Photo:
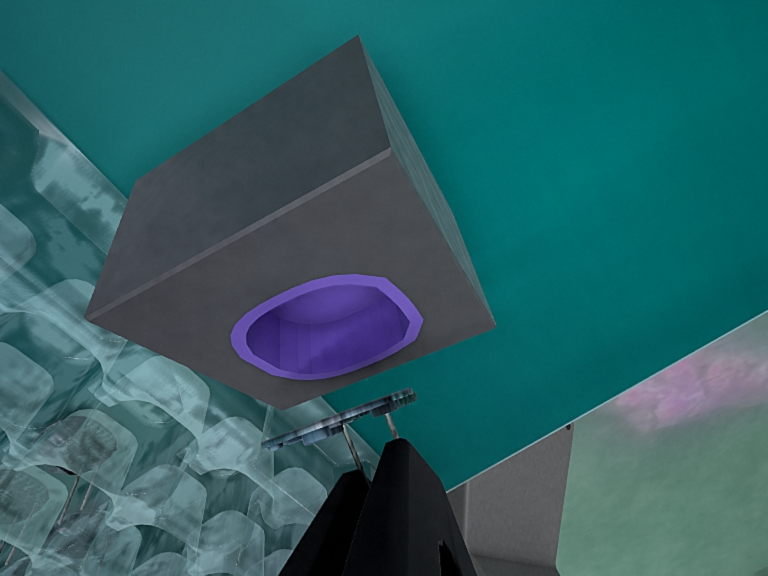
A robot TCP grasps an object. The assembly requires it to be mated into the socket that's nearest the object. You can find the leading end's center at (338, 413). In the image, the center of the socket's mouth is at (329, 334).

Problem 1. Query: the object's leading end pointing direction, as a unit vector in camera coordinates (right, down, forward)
[-0.34, -0.91, 0.25]

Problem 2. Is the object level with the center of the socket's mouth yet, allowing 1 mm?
no

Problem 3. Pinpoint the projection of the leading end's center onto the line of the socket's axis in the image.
(336, 415)

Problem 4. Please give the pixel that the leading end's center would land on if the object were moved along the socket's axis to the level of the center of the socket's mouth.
(332, 333)

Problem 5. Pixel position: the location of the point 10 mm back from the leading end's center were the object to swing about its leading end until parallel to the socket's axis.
(344, 480)

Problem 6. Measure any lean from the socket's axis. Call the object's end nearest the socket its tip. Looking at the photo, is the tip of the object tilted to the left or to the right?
To the left.

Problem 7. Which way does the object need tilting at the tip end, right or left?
Right

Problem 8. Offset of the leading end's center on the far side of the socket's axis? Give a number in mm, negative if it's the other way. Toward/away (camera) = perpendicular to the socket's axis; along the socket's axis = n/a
-0.4

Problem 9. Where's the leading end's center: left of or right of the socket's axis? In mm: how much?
0.5 mm right

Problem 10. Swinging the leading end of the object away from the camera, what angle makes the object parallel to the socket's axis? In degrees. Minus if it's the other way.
23

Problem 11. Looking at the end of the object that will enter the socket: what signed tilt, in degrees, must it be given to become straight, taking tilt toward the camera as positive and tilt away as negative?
-23°
